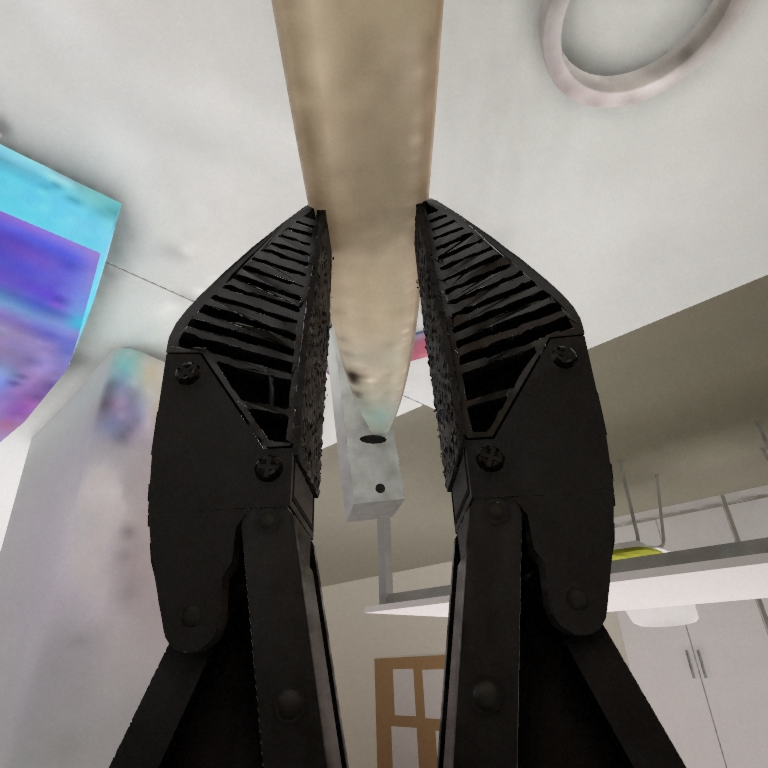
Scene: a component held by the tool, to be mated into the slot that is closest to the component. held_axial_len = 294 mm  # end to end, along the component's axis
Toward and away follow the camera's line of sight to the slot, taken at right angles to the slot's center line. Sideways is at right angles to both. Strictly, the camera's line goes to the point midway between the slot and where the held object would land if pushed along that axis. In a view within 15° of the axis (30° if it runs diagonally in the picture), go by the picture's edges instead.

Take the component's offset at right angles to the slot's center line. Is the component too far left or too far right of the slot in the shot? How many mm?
Right, 2.3 mm

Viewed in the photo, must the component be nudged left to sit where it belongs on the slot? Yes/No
Yes

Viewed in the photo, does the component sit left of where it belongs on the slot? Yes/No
No

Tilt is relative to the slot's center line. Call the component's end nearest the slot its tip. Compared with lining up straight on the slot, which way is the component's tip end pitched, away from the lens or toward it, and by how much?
Away from the lens, 3.7°

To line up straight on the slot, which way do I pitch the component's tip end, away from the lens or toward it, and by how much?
Toward the lens, 3.7°

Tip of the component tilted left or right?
Right

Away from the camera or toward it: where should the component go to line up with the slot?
Toward it
